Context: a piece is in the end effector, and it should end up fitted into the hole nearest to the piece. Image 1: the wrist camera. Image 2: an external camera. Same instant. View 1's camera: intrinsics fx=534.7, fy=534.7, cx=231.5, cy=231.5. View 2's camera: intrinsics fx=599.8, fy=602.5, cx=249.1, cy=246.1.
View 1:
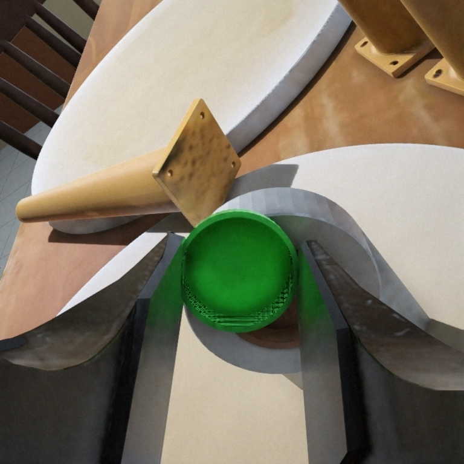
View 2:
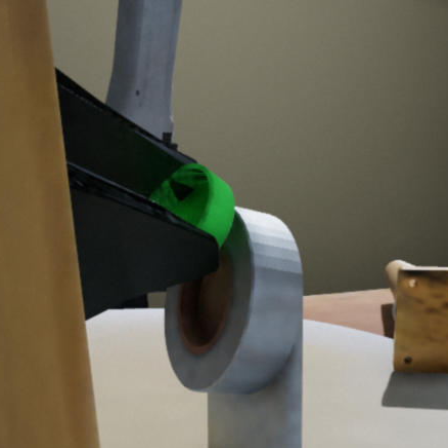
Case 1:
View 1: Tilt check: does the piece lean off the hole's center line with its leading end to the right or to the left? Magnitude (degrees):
Left, 2 degrees
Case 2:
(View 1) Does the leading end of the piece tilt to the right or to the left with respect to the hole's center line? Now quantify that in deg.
Left, 2 degrees
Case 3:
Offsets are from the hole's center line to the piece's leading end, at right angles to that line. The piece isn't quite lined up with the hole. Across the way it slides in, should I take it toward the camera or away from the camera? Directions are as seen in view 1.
away
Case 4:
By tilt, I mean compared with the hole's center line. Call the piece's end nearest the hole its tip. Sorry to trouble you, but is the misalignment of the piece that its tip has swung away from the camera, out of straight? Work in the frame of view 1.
Yes
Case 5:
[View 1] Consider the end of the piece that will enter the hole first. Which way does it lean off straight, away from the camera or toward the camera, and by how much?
Away from the camera, 20°
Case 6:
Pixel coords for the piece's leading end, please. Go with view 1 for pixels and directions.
(237, 263)
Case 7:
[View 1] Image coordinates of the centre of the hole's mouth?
(282, 301)
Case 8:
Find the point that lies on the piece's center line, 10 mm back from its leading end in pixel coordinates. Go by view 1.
(237, 271)
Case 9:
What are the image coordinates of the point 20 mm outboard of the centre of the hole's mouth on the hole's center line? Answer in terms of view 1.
(287, 344)
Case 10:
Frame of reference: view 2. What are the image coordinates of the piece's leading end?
(200, 225)
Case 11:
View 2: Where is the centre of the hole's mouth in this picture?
(202, 295)
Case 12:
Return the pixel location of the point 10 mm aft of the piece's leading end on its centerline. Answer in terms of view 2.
(178, 212)
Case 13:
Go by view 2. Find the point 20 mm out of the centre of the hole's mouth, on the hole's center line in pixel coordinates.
(146, 287)
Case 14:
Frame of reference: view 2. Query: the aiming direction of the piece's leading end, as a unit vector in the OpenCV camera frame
[0.63, 0.41, 0.66]
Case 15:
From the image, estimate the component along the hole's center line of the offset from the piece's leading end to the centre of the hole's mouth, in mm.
5.4 mm
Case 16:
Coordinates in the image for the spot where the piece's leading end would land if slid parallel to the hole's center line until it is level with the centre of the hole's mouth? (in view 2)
(214, 228)
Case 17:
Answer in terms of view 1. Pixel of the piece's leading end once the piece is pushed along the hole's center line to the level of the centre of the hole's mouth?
(236, 254)
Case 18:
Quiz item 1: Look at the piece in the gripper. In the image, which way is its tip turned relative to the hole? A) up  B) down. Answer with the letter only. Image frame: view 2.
B
